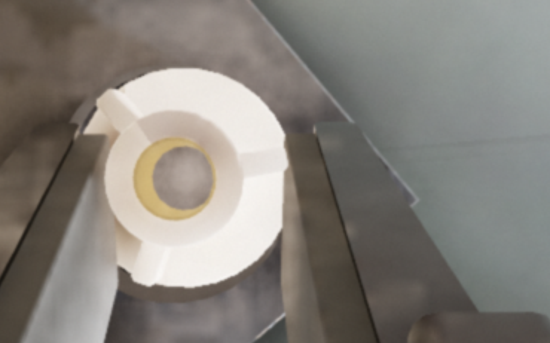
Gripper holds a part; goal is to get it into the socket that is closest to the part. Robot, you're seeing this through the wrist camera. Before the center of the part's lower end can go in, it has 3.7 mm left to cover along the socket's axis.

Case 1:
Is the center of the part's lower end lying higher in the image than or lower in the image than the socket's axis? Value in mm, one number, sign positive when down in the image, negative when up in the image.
-1.1
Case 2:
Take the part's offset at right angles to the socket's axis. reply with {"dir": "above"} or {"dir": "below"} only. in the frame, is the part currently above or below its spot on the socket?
{"dir": "above"}
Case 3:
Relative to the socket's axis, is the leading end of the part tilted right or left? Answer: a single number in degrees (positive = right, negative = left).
1
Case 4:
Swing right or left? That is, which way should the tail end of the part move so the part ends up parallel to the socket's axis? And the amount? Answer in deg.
Right, 1°
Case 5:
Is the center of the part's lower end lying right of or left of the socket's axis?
Right
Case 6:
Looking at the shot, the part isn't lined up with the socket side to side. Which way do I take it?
Left
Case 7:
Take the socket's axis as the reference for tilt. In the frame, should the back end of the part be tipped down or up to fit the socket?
down
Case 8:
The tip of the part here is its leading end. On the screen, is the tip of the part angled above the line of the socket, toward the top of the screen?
No
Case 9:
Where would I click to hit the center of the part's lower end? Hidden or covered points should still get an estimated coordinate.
[185, 178]
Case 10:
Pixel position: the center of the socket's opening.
[172, 185]
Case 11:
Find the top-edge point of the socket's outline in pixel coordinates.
[171, 63]
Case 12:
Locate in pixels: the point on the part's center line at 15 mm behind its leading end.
[176, 178]
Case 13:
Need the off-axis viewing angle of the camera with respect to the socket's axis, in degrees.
5°
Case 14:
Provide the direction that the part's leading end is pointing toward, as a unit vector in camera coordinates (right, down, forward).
[0.00, -0.06, 1.00]
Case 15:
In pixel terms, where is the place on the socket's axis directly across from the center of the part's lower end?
[171, 188]
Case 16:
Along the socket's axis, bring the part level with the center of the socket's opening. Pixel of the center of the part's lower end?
[186, 175]
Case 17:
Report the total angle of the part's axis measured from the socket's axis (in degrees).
4°
